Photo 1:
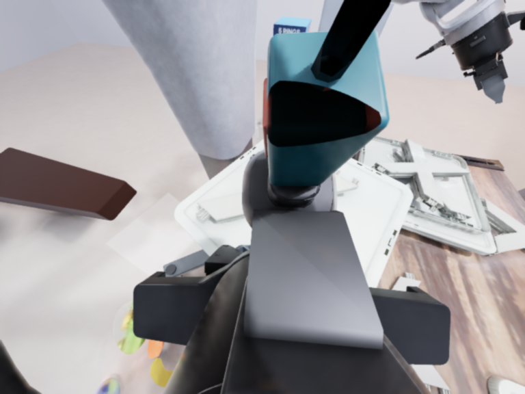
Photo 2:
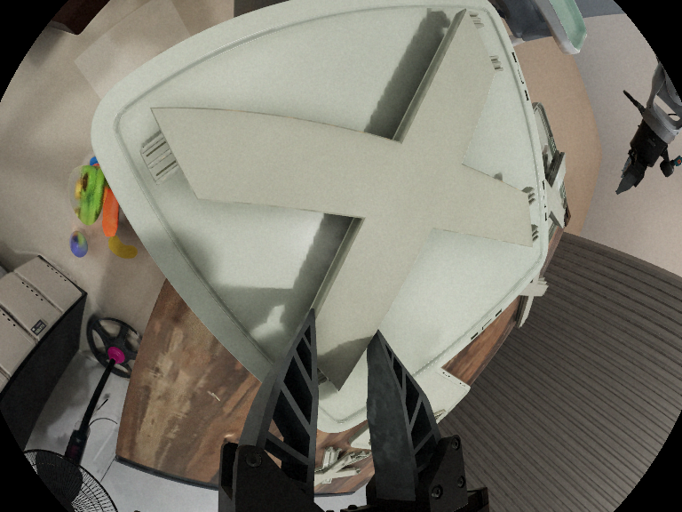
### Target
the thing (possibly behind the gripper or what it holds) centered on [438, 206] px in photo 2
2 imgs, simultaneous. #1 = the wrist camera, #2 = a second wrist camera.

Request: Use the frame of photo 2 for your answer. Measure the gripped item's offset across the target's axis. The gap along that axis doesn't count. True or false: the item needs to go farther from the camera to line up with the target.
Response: True

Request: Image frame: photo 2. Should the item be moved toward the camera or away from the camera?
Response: away from the camera

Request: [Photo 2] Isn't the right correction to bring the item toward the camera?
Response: No

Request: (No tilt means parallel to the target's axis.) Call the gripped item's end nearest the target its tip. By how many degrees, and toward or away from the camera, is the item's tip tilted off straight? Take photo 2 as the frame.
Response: 3 degrees, away from the camera.

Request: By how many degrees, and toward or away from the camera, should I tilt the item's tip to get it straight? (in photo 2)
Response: 3 degrees, toward the camera.

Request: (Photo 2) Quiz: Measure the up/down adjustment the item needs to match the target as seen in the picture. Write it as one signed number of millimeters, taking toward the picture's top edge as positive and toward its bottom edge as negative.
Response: -7.0 mm

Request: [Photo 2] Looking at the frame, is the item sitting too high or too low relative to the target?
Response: Too high
